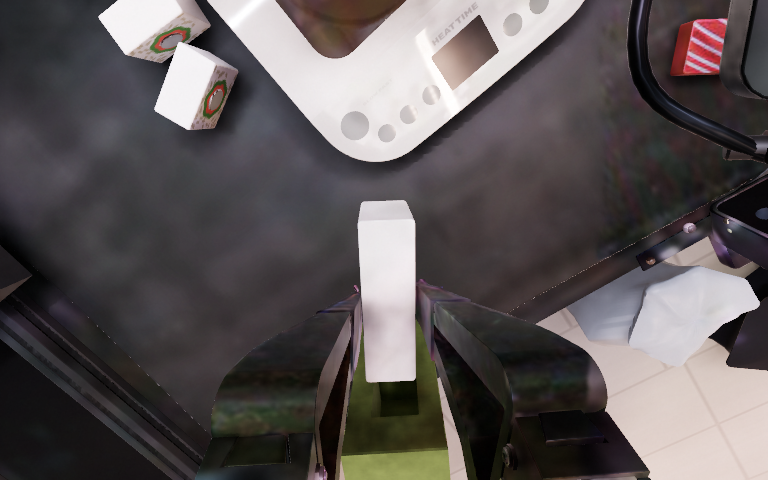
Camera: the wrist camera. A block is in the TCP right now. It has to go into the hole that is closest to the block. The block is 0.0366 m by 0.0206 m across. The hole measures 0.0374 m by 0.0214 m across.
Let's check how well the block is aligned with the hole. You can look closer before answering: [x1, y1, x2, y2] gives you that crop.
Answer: [250, 90, 590, 430]
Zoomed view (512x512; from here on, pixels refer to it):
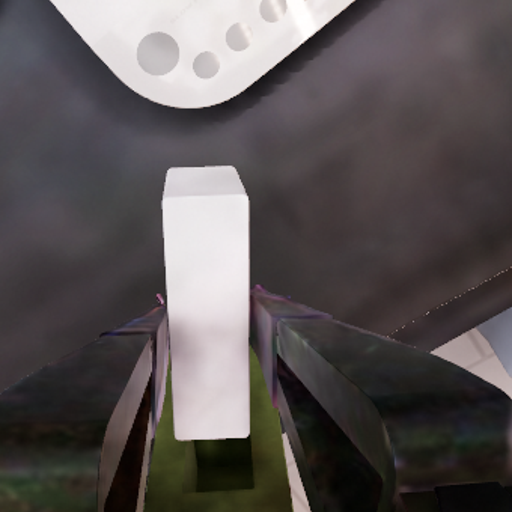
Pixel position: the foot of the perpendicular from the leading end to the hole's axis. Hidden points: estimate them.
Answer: (210, 388)
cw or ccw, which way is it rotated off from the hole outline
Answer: ccw
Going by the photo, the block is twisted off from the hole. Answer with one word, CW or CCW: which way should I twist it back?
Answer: CW
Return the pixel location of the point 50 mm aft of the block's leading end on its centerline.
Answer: (205, 244)
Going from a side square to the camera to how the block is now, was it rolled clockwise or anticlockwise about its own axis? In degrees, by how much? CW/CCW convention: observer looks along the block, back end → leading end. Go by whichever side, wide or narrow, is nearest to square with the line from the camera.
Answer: Anticlockwise, 1°
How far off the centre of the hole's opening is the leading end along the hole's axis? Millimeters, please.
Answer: 22 mm
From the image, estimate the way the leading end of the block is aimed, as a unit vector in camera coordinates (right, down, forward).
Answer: [0.03, 0.96, 0.29]
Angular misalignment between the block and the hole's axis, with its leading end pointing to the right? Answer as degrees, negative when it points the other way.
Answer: -5
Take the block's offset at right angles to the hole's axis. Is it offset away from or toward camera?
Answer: Toward
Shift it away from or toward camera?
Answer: Away
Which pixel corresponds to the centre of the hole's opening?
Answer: (218, 446)
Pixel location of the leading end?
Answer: (209, 399)
